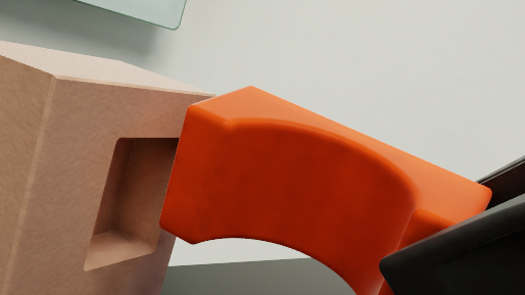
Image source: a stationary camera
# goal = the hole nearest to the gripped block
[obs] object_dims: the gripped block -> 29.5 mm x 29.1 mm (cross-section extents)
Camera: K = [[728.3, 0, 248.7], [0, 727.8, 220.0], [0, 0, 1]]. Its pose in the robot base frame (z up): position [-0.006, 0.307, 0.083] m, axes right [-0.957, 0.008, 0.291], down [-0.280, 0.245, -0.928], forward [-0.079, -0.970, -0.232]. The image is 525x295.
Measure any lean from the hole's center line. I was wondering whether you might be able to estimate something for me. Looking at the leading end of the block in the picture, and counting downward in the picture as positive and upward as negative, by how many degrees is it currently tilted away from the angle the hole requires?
-4.0°
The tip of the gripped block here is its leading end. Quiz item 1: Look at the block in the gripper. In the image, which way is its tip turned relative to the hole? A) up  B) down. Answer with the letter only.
A
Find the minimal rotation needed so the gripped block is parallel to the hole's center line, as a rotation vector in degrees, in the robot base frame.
[2, 4, -1]
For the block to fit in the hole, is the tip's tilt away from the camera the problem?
No
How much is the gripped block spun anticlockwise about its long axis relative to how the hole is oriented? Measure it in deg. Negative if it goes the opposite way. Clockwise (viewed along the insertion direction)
+12.5
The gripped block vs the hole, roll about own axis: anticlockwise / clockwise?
anticlockwise
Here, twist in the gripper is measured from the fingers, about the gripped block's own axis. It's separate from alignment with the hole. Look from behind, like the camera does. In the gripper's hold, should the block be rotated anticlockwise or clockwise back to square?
It should be rotated anticlockwise by 4.9 degrees.
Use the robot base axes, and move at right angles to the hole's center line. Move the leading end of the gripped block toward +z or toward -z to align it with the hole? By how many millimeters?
-z, 15.0 mm
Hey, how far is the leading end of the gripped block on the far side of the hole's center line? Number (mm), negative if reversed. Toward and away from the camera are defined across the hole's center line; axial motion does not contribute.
+1.4
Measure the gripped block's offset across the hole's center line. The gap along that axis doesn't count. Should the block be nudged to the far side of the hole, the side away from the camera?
No
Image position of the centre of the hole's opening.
[138, 200]
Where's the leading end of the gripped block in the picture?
[204, 152]
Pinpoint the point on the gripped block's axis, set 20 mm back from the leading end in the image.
[280, 189]
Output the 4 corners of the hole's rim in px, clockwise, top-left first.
[117, 137], [187, 137], [154, 252], [82, 272]
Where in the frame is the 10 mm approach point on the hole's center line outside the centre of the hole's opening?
[174, 216]
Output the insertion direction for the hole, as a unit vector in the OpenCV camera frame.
[-0.87, -0.36, 0.34]
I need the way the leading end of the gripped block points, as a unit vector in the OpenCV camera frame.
[-0.85, -0.43, 0.30]
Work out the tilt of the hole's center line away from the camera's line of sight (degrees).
61.4 degrees
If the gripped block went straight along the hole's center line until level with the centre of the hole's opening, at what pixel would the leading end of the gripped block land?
[166, 138]
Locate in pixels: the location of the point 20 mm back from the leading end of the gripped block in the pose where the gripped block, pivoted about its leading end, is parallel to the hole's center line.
[282, 182]
